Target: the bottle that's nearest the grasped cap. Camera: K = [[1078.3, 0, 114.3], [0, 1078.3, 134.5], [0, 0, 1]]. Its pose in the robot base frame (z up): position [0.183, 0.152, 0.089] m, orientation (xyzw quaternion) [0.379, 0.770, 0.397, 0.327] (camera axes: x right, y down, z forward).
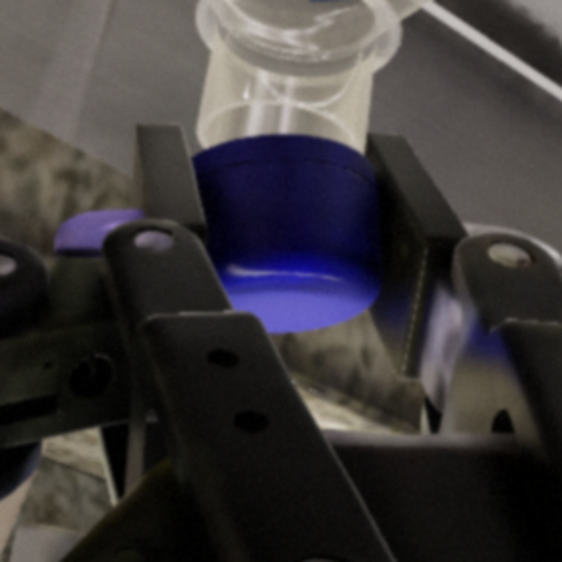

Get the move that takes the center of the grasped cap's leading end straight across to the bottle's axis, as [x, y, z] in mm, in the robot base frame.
[-2.8, -1.9, 0.0]

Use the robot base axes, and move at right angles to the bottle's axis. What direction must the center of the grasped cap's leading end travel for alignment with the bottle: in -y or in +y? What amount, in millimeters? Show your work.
Move right ≈ 0.0 mm, along [-0.56, 0.83, 0.00]
Move away from the camera ≈ -3.4 mm, along [0.83, 0.56, 0.00]
y: 0.0 × 0.83 + -3.4 × 0.56 = -1.9 mm
=> -y, 1.9 mm

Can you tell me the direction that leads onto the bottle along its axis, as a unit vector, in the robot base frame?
[0.00, 0.00, -1.00]

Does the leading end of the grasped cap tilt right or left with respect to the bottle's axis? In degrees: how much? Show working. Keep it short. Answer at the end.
Leading end at (273, 181)
10 mm back along its center line: (277, 242)
If it were straight, that would be at (264, 241)
The difference has a component of 12.9 px right
At about 6.91 px/mm, that's 12.9 / 6.91 = 1.9 mm
Its tail end leans asin(1.9 / 10) = 11° that way, so its leading end points left
=> Left, 11 degrees

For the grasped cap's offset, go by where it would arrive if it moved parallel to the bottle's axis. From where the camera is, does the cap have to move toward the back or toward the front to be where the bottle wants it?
front

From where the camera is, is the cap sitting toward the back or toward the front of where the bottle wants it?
back

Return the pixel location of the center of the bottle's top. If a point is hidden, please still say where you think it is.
(279, 142)

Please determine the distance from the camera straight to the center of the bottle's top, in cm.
16.4 cm

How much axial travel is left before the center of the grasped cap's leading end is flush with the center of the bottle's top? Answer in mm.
4.9 mm

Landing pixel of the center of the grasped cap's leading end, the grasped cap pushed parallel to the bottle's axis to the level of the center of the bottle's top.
(277, 152)
